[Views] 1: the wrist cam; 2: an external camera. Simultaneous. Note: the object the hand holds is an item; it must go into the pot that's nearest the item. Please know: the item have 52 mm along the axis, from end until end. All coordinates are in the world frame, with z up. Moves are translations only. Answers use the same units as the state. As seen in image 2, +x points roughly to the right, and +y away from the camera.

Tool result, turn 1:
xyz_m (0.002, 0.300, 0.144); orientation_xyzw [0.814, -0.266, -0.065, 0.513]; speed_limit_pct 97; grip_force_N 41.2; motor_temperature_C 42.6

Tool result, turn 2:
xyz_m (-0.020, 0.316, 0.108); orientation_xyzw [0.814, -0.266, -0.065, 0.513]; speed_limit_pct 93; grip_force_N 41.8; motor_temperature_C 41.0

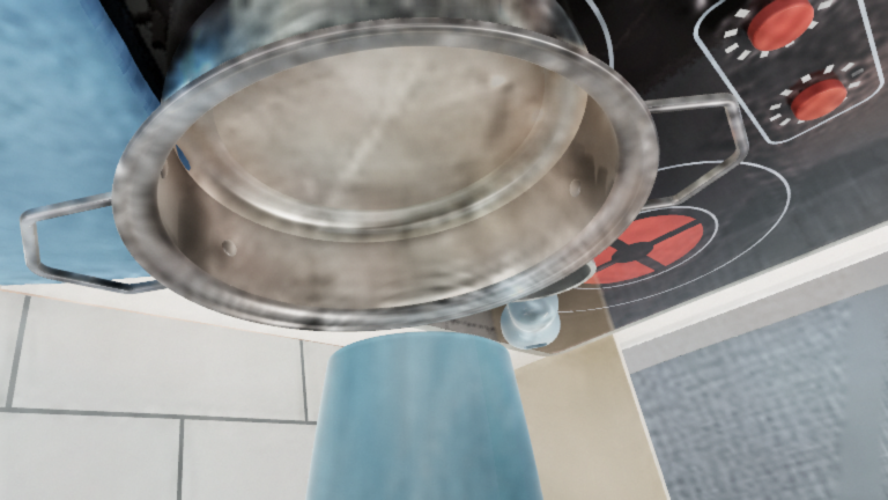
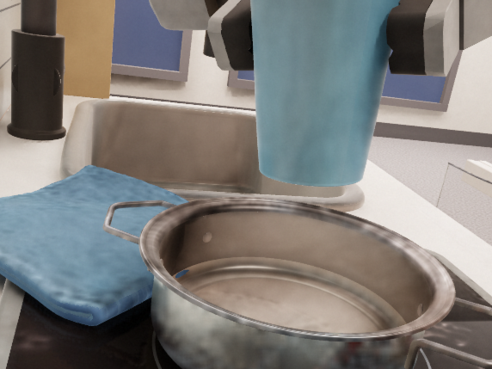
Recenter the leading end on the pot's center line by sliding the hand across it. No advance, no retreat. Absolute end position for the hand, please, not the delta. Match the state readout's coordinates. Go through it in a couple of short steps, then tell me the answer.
Now at (-0.020, 0.316, 0.108)
Move by (0.000, 0.001, 0.000)
x: -0.020 + 0.000 = -0.020
y: 0.316 + 0.001 = 0.317
z: 0.108 + 0.000 = 0.108
Answer: (-0.020, 0.317, 0.108)
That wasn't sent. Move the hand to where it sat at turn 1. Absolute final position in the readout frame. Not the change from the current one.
(0.002, 0.300, 0.144)
